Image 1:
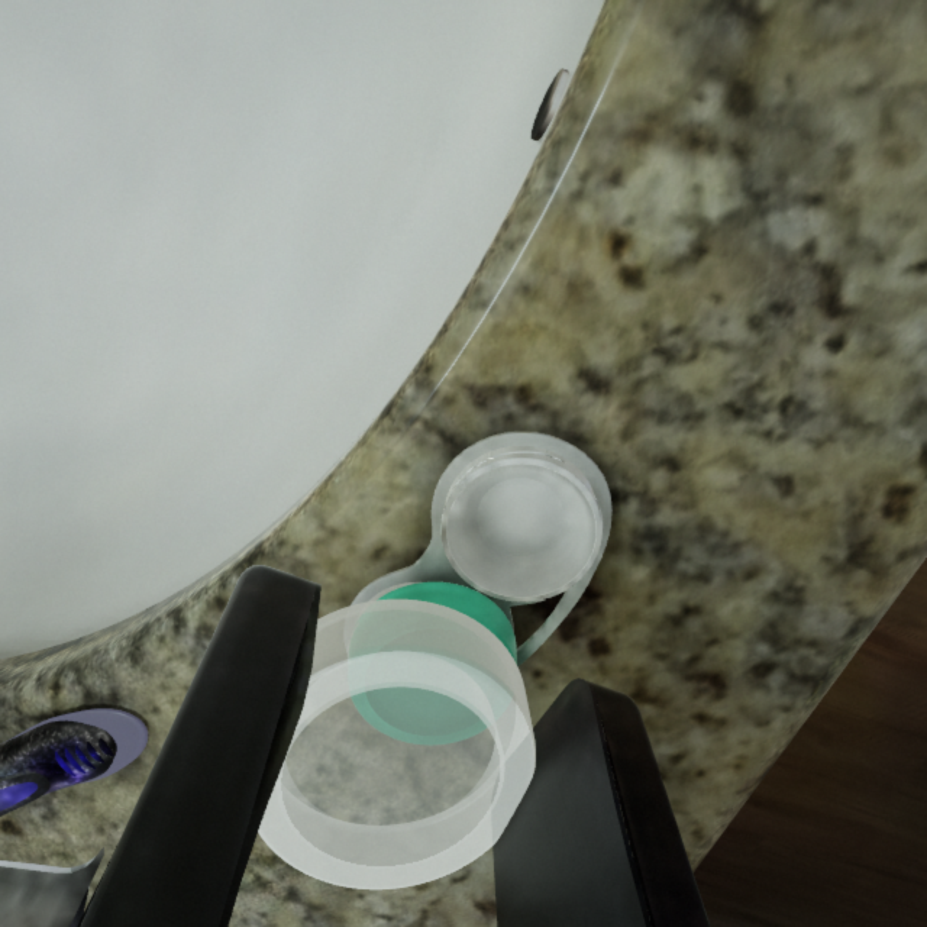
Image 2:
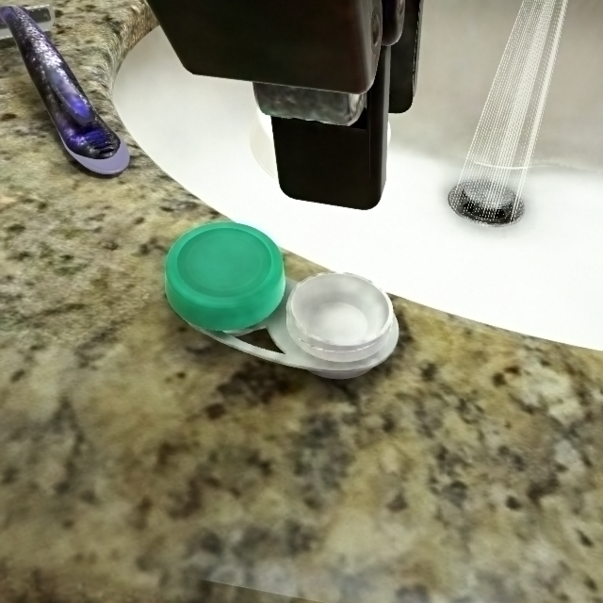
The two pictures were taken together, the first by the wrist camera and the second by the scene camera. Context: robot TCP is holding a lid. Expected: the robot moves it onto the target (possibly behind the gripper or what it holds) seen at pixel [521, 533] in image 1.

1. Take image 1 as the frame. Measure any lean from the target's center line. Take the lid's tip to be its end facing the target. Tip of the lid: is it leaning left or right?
Left.

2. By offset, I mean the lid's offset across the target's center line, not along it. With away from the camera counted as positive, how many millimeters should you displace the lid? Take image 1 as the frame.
-7.0 mm

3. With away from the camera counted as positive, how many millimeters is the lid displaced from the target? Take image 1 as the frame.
7.0 mm

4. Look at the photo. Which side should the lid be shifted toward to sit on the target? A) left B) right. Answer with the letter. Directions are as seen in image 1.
B

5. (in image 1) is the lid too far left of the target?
yes

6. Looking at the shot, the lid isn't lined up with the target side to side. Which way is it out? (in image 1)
Left

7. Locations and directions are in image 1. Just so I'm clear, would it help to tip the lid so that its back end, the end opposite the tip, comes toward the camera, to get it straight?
No

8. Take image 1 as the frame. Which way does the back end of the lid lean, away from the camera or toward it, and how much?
Toward the camera, 6 degrees.

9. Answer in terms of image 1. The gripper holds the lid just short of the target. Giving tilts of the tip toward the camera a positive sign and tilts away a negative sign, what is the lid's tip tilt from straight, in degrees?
-6°
